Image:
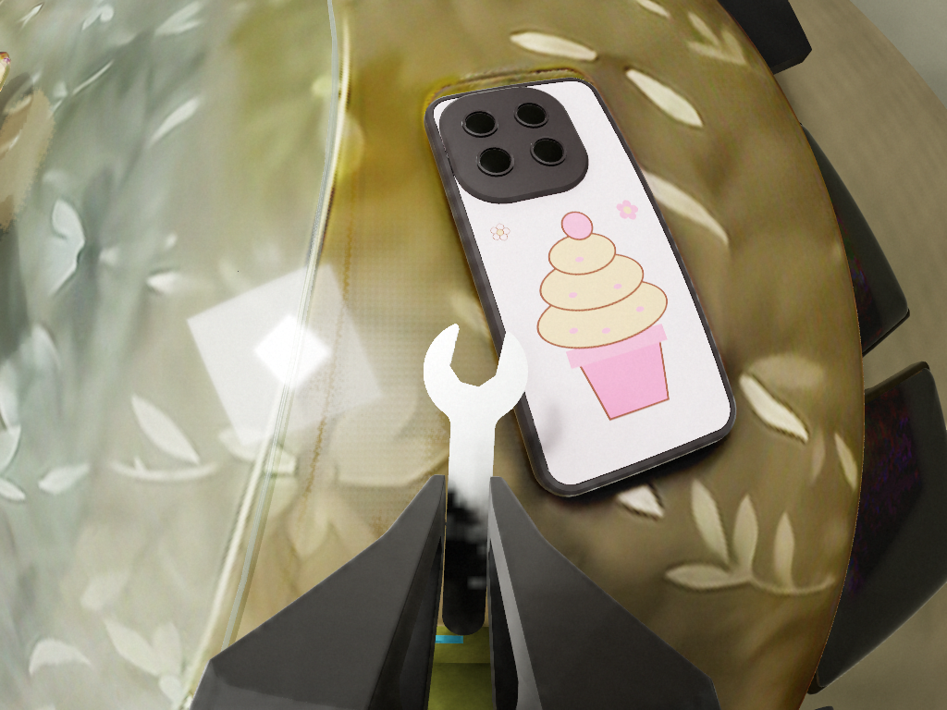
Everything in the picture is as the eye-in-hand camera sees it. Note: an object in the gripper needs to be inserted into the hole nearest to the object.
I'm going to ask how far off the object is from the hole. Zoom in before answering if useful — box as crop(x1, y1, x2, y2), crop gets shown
crop(340, 470, 570, 700)
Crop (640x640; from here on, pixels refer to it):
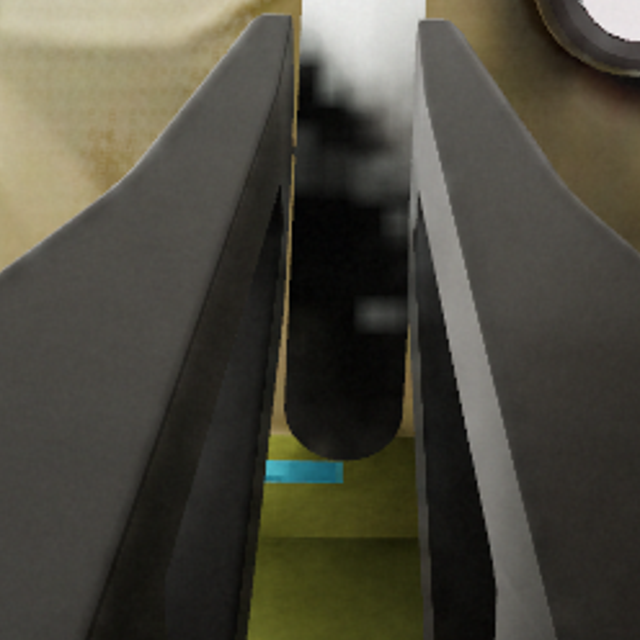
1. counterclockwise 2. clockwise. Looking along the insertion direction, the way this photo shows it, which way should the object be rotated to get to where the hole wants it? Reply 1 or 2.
1
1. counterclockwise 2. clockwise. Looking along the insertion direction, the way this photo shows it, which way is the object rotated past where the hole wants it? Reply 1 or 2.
2
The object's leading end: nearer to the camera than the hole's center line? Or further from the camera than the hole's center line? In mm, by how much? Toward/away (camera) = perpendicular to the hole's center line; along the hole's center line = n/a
Nearer, 3.2 mm
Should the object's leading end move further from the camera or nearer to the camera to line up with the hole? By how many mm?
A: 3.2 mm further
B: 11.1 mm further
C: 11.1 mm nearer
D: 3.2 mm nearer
A
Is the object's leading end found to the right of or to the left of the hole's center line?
Right
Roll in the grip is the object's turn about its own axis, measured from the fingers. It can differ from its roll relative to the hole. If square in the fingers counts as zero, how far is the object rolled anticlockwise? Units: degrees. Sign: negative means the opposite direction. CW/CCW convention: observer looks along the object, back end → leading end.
-3
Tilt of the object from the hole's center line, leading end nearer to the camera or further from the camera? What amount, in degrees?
Nearer, 23°
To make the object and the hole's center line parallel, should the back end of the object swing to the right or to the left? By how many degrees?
Left, 2°
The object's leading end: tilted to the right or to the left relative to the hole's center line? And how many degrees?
Left, 2°
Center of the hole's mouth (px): (274, 471)
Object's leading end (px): (341, 457)
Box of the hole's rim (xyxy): [212, 459, 335, 482]
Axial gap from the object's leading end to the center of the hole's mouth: 5.6 mm
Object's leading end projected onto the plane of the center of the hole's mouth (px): (340, 495)
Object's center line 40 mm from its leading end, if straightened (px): (349, 95)
